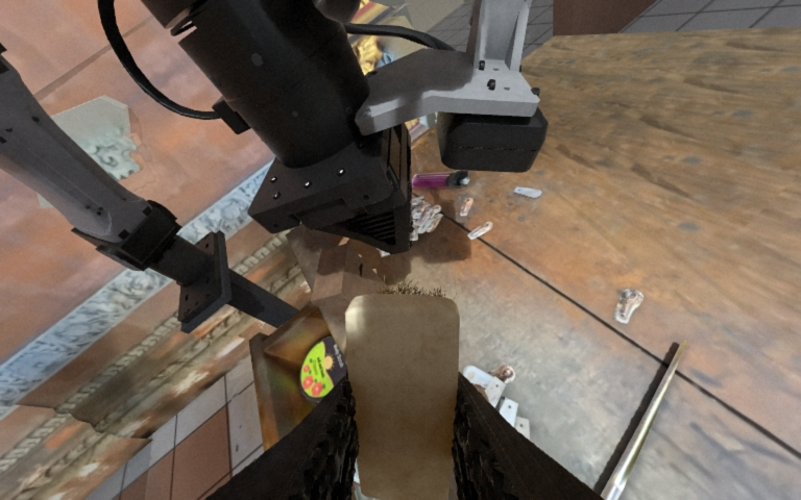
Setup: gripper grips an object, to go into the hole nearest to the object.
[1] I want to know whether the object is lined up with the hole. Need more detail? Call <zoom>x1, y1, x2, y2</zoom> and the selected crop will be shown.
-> <zoom>300, 210, 410, 320</zoom>
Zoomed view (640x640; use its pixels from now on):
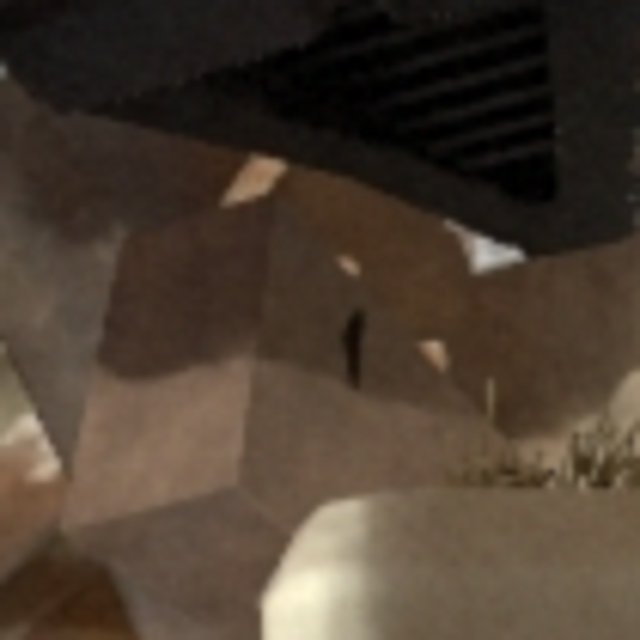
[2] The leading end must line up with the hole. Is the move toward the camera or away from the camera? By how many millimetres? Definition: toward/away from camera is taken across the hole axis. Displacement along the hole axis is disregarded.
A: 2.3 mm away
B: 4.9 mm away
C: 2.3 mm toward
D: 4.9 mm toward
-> B
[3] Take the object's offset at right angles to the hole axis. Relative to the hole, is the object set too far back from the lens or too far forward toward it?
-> Too far forward toward the lens, 4.9 mm.
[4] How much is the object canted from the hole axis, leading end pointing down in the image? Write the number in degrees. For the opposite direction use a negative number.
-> 4
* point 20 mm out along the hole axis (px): (475, 309)
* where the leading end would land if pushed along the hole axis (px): (321, 292)
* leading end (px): (474, 248)
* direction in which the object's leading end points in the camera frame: [-0.88, 0.31, 0.36]
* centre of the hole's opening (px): (352, 343)
